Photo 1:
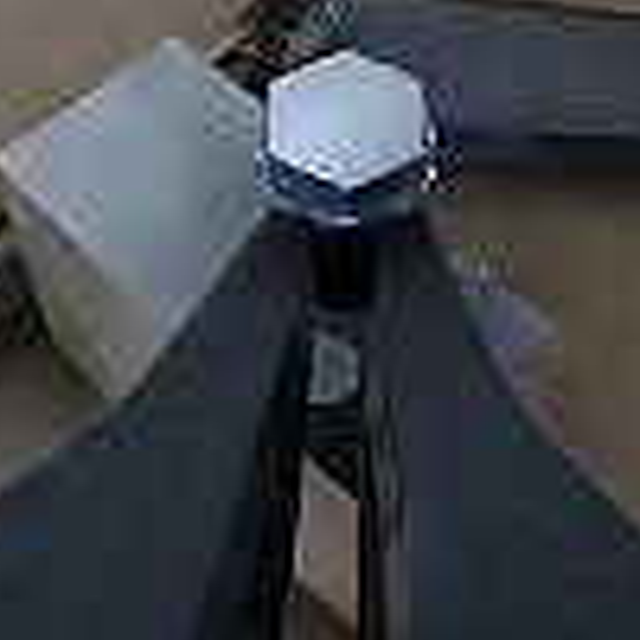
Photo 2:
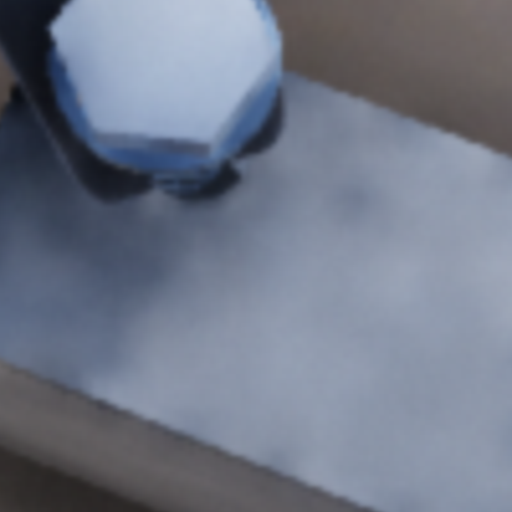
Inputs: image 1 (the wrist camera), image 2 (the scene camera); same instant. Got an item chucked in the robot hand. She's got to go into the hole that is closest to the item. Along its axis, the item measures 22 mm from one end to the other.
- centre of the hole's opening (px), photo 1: (320, 368)
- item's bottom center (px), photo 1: (342, 281)
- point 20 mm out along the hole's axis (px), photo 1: (310, 239)
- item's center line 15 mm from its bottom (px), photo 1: (345, 173)
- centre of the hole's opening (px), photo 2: (194, 146)
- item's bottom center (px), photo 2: (177, 143)
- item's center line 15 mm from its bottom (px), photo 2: (167, 74)
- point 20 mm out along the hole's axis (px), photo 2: (201, 60)
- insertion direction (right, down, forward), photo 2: [0.01, 0.32, 0.95]
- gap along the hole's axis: 11.1 mm
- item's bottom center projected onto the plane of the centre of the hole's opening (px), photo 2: (174, 187)
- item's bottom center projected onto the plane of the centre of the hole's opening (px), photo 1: (346, 349)

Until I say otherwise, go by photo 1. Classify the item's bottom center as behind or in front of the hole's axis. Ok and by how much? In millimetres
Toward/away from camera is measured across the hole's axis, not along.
1.7 mm behind

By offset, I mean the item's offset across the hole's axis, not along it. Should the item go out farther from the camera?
No
